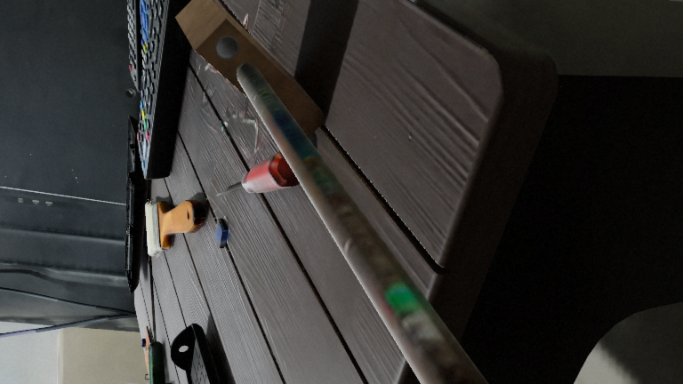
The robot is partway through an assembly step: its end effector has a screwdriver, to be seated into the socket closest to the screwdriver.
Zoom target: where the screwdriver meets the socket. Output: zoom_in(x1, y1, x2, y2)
zoom_in(130, 0, 310, 180)
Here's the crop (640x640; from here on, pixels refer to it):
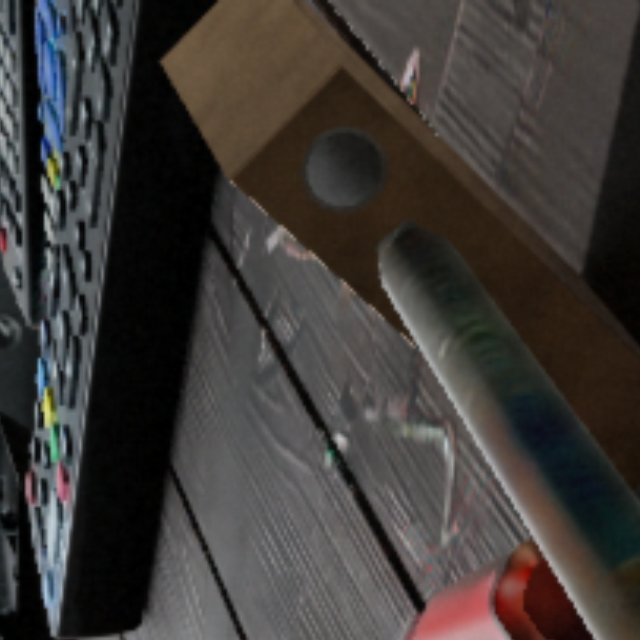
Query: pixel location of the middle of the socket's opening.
(344, 169)
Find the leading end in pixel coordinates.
(396, 233)
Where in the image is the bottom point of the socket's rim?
(348, 206)
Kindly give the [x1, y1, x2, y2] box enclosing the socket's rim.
[306, 132, 382, 206]
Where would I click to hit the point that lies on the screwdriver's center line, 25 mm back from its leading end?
(462, 333)
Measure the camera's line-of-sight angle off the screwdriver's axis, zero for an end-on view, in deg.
17
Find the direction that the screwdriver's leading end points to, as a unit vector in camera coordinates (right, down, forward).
[-0.30, -0.42, 0.86]
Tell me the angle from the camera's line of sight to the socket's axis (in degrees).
24
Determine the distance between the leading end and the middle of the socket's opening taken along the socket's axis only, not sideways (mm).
35.0
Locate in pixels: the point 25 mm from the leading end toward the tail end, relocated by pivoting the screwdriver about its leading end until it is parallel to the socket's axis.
(495, 374)
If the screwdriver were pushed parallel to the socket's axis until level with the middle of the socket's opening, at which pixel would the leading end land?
(289, 81)
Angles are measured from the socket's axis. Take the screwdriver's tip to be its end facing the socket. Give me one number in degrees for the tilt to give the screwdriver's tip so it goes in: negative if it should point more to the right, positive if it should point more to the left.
+4°
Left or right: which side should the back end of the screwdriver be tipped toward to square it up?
Right
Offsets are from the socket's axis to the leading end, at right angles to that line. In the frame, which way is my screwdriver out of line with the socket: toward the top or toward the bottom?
top
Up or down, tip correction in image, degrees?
Up 7°
